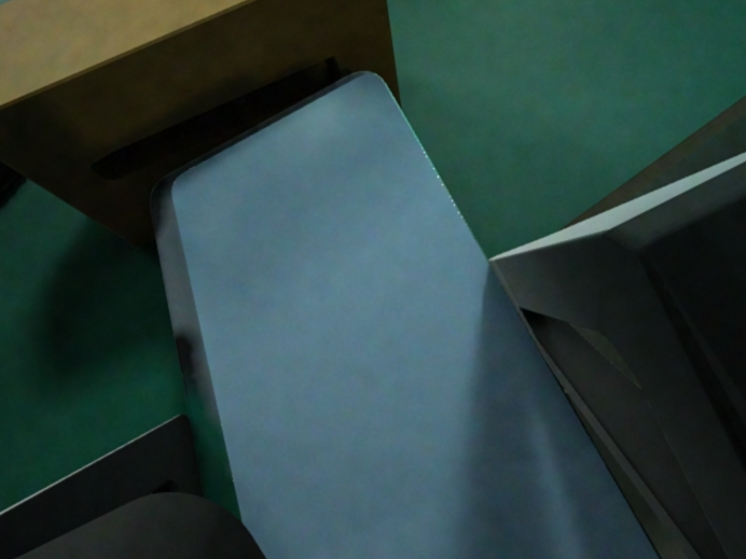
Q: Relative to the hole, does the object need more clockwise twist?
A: Yes.
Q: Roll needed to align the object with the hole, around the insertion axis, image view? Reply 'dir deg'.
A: cw 8
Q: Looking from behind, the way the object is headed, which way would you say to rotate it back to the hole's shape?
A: Clockwise.
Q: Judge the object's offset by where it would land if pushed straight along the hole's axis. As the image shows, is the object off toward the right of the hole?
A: Yes
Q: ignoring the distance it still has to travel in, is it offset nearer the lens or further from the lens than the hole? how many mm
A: nearer the lens, 3.0 mm
